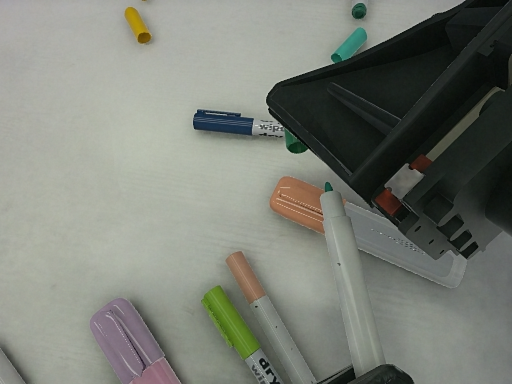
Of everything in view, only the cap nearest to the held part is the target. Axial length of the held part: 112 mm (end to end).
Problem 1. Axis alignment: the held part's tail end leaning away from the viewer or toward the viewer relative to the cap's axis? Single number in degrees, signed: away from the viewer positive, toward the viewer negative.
2
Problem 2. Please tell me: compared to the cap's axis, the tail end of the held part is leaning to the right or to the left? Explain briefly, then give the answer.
Leading end at [326, 181]
50 mm back along its center line: [353, 295]
If it were straight, that would be at [344, 296]
The difference has a component of 9.1 px to the right
At about 2.59 px/mm, that's 9.1 / 2.59 = 3.5 mm
Its tail end leans asin(3.5 / 50) = 4° that way, so its leading end points to the left
Answer: Right
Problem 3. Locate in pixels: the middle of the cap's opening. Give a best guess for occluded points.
[298, 147]
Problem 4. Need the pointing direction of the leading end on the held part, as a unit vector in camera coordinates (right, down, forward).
[-0.14, -0.92, 0.37]
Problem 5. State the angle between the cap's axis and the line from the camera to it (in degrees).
60°
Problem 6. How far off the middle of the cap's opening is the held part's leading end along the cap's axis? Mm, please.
19.4 mm
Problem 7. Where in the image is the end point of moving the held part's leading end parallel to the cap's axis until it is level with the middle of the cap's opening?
[321, 144]
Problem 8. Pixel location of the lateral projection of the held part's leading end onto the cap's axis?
[303, 184]
